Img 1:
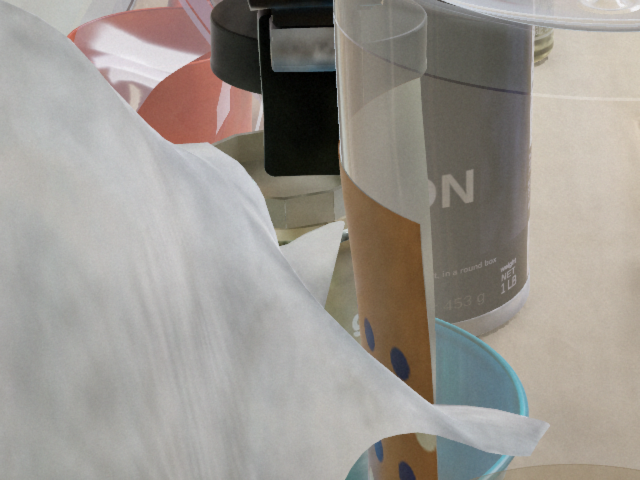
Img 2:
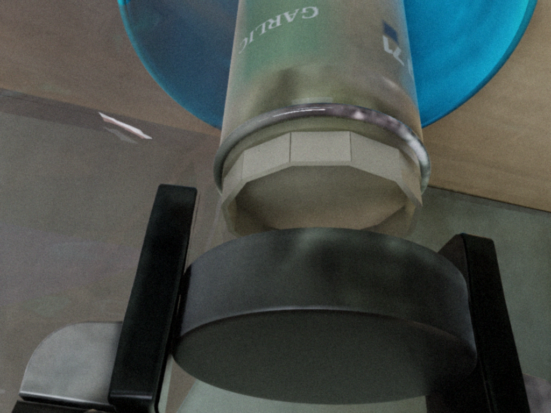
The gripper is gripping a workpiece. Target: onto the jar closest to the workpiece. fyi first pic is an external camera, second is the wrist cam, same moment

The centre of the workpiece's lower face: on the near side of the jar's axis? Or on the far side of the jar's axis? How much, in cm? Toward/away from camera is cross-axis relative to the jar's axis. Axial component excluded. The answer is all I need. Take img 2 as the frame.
near side, 1.00 cm
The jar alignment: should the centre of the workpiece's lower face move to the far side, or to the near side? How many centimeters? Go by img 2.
far side, 1.00 cm
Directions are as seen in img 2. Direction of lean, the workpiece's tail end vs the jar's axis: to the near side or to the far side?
near side
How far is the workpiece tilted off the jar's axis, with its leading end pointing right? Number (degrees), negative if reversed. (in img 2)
0.3
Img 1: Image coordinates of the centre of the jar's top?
(281, 161)
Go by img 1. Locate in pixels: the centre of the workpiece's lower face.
(318, 64)
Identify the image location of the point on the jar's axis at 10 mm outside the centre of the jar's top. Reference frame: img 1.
(279, 122)
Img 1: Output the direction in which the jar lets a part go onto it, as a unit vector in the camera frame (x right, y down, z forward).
[0.04, 0.90, 0.43]
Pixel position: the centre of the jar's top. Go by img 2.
(319, 219)
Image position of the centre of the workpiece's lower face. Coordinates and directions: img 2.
(320, 300)
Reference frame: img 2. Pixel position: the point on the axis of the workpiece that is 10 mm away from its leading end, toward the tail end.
(320, 354)
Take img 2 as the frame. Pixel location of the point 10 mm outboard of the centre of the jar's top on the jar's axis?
(320, 260)
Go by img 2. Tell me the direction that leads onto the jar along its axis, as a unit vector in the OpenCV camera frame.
[0.04, -0.85, 0.53]
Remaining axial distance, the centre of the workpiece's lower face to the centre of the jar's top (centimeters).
2.28 cm
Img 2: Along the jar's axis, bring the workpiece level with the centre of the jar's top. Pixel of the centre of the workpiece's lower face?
(319, 195)
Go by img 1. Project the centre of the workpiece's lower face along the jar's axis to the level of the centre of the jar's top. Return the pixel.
(321, 155)
